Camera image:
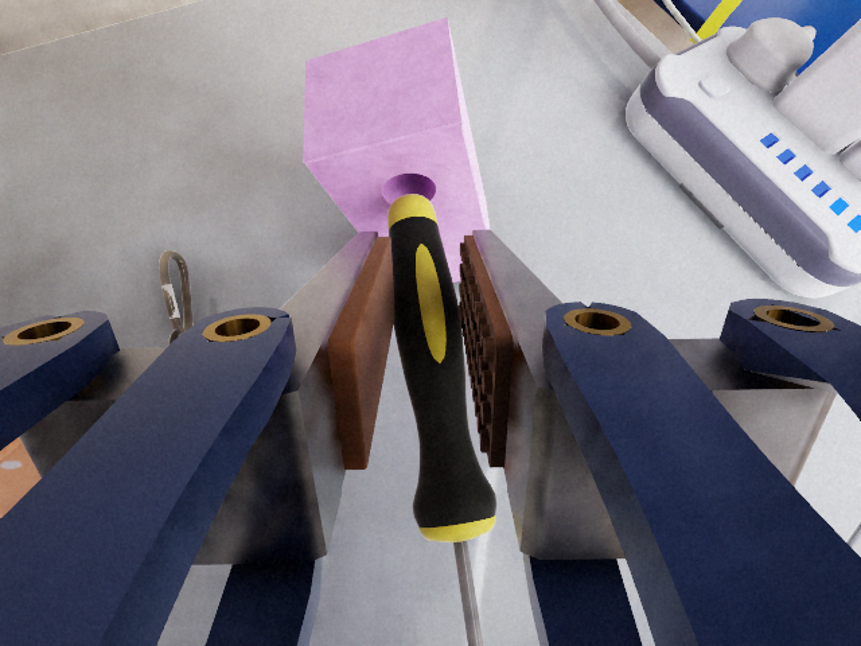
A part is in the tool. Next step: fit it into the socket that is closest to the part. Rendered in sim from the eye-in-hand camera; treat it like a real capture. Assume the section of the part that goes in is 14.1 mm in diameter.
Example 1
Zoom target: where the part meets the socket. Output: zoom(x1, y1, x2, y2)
zoom(290, 120, 550, 380)
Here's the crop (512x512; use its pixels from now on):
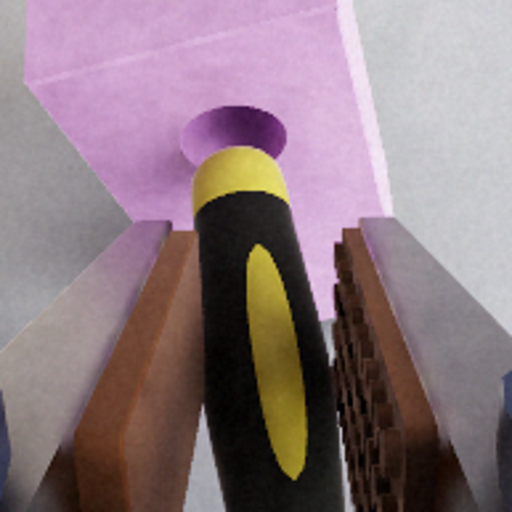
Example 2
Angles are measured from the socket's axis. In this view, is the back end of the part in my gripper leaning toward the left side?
No
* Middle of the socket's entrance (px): [233, 141]
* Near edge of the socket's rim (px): [231, 105]
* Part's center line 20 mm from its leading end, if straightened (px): [243, 290]
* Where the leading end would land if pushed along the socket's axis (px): [232, 141]
